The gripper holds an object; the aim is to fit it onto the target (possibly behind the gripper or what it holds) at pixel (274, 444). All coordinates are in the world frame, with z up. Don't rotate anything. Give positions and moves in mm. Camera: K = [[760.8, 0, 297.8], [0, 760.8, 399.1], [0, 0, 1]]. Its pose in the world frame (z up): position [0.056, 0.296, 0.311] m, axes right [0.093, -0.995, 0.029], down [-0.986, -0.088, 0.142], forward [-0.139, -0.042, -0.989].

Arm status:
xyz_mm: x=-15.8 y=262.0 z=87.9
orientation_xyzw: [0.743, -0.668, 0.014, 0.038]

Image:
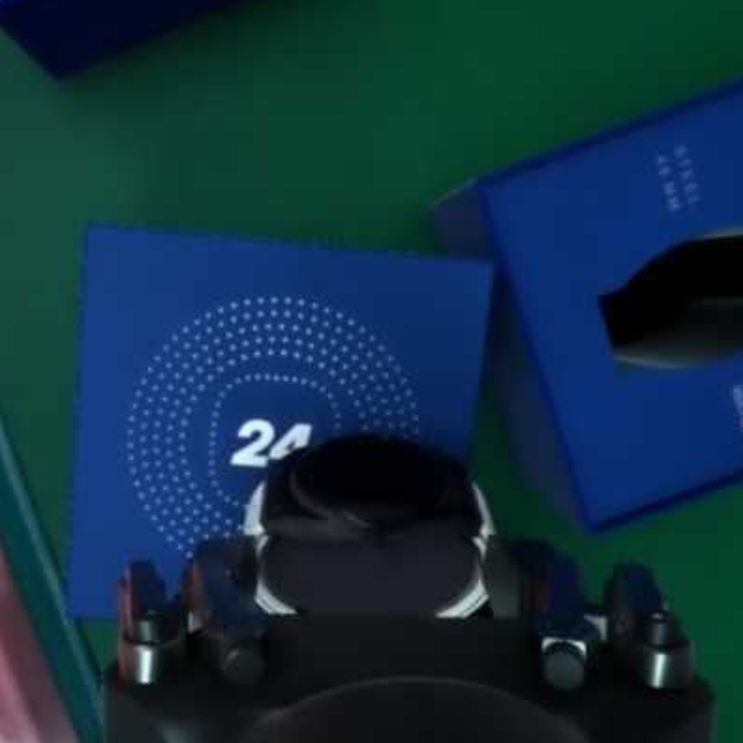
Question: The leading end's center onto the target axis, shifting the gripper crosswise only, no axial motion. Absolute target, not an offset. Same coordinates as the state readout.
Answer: x=-21.4 y=289.3 z=87.9
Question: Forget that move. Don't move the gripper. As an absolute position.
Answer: x=-15.8 y=262.0 z=87.9
